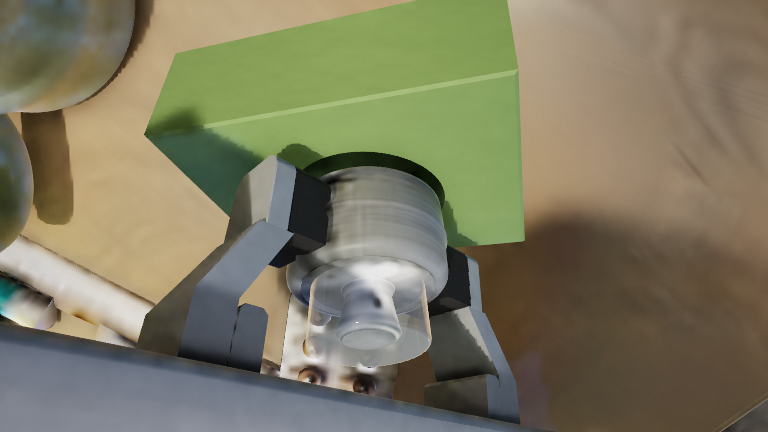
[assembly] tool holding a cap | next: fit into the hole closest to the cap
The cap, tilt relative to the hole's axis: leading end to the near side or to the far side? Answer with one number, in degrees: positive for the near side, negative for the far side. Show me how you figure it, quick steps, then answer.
If it were straight, the cap would be seen about 58° from end-on
It's seen about 54° from end-on
Its tail end leans 58 - 54 = 4° to the near side, so its leading end points to the far side
Final answer: -4
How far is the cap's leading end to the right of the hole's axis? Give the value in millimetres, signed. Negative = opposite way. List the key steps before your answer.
Leading end at (366, 212), hole at (368, 199)
Gap along the axis ≈ 4.6 mm
Pushed straight in, it lands at (367, 198)
Its miss has a component of 1.1 px left
Scale that way ≈ 3.62 px/mm
Offset = 1.1 / 3.62 = 0.3 mm
Final answer: -0.3
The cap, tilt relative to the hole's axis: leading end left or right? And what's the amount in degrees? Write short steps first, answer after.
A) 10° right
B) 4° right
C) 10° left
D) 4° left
Leading end at (366, 212)
30 mm back along its center line: (369, 316)
If it were straight, that would be at (360, 320)
The difference has a component of 9.2 px right
At about 4.24 px/mm, that's 9.2 / 4.24 = 2.2 mm
Its tail end leans asin(2.2 / 30) = 4° that way, so its leading end points left
Final answer: D
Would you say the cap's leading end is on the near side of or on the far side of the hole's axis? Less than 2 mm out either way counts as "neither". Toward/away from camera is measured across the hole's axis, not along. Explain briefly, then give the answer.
Leading end at (366, 212), hole at (368, 199)
Gap along the axis ≈ 4.6 mm
Pushed straight in, it lands at (367, 198)
Its miss has a component of 1.2 px to the near side
Scale that way ≈ 1.98 px/mm
Offset = 1.2 / 1.98 = 0.6 mm
Final answer: neither
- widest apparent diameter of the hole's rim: 152 px
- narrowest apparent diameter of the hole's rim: 84 px
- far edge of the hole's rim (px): (366, 236)
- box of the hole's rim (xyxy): [292, 151, 444, 236]
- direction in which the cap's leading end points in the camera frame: [-0.04, -0.82, 0.58]
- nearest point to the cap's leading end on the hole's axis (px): (367, 213)
